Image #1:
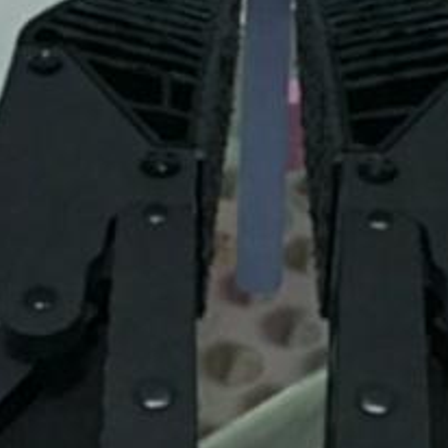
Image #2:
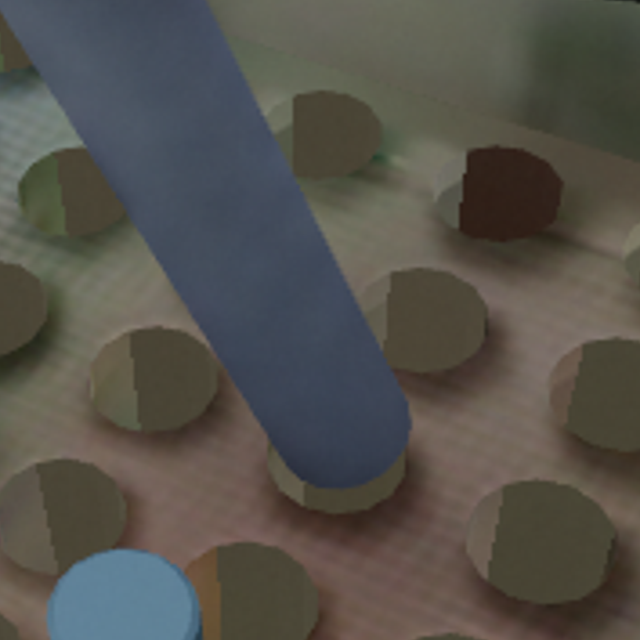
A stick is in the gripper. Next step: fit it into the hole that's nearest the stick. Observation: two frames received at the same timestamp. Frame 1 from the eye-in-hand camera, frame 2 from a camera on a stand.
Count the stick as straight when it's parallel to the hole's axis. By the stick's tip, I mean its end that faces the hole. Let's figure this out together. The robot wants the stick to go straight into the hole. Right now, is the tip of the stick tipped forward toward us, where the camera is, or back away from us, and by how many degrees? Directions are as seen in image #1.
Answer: Forward toward us, 17 degrees.
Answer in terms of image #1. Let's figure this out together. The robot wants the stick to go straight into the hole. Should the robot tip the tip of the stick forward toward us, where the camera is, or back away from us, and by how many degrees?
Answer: Back away from us, 17 degrees.
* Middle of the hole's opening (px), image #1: (257, 288)
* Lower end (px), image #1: (258, 281)
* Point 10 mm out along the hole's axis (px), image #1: (257, 253)
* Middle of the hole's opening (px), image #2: (336, 455)
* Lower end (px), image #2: (343, 428)
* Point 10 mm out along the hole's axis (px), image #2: (340, 364)
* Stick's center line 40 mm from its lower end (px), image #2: (125, 42)
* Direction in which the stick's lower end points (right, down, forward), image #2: [0.46, 0.45, 0.77]
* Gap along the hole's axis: 2 mm
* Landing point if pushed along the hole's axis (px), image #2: (342, 450)
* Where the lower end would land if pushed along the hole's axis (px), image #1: (258, 290)
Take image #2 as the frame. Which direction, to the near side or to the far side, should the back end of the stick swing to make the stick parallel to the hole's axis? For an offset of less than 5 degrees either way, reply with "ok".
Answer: Far side
